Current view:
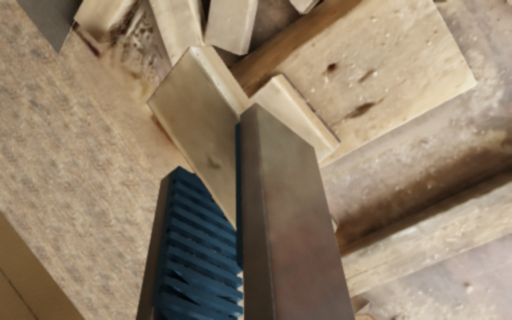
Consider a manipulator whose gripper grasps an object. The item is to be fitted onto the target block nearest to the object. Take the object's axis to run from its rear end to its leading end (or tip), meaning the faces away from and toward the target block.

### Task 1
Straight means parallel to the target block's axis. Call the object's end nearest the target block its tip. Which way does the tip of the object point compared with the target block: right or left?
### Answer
Right

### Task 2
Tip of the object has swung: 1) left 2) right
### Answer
2

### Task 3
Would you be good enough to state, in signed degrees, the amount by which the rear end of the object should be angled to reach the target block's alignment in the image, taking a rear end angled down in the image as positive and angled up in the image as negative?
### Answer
+5°

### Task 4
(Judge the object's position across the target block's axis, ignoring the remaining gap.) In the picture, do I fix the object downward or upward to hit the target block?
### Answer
Fix it downward in the picture.

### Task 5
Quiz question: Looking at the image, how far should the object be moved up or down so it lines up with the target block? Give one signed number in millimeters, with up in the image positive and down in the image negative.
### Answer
-15.4 mm

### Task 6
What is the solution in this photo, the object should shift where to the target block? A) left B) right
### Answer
A

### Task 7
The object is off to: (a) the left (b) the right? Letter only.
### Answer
b

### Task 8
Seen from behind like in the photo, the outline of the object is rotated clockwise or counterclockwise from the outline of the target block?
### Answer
clockwise
